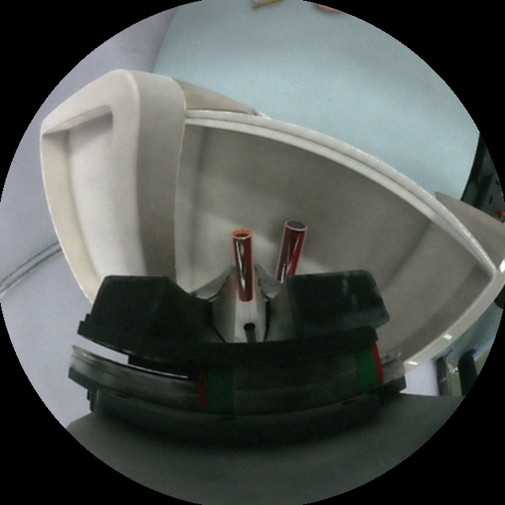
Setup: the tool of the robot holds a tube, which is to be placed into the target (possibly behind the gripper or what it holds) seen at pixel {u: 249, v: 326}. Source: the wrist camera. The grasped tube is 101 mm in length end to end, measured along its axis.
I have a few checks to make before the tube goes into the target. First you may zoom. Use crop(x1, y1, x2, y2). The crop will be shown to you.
crop(200, 240, 300, 340)
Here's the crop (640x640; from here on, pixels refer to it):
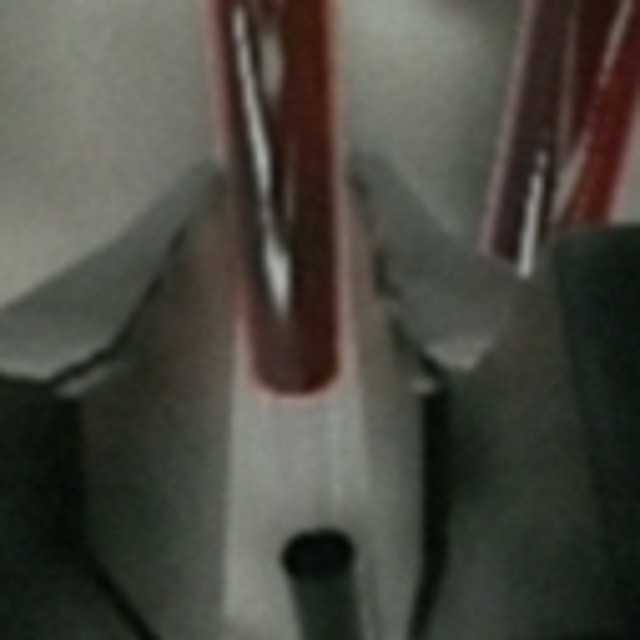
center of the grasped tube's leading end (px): (307, 507)
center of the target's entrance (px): (317, 554)
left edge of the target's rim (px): (284, 560)
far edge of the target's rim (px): (313, 530)
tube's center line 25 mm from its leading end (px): (300, 413)
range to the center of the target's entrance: 20.3 cm
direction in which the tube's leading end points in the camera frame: [0.02, 0.83, 0.56]
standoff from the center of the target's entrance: 15.5 mm
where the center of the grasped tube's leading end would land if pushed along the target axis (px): (318, 565)
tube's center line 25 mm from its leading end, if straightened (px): (287, 399)
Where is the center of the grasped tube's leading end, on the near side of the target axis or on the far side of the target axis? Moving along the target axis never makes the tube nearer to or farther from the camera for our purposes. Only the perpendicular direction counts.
near side
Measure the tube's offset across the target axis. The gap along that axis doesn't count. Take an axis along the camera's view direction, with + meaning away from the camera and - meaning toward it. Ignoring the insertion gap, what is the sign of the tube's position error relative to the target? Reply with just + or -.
-
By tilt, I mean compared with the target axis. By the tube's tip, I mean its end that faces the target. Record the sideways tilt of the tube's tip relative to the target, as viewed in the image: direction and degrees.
Left, 3.5°
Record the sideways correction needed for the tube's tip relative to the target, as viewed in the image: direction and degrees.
Right, 3.5°
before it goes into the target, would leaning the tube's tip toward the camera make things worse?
no
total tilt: 8.5°
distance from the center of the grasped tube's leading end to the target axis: 2.5 mm
